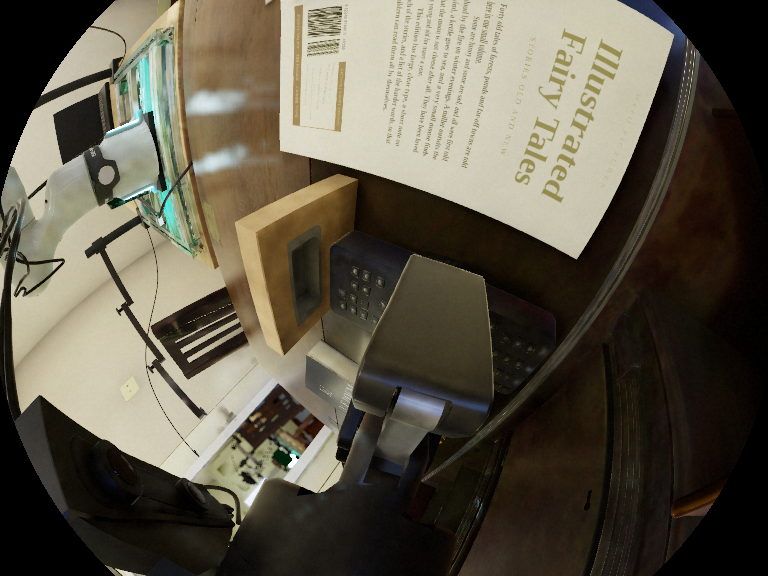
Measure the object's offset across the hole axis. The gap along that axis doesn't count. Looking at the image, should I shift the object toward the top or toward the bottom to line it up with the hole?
Shift it toward the bottom of the image.
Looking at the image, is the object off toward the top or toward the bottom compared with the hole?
It's off toward the top of the image.
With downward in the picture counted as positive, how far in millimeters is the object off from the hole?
-14 mm
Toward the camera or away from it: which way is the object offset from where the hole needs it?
Away
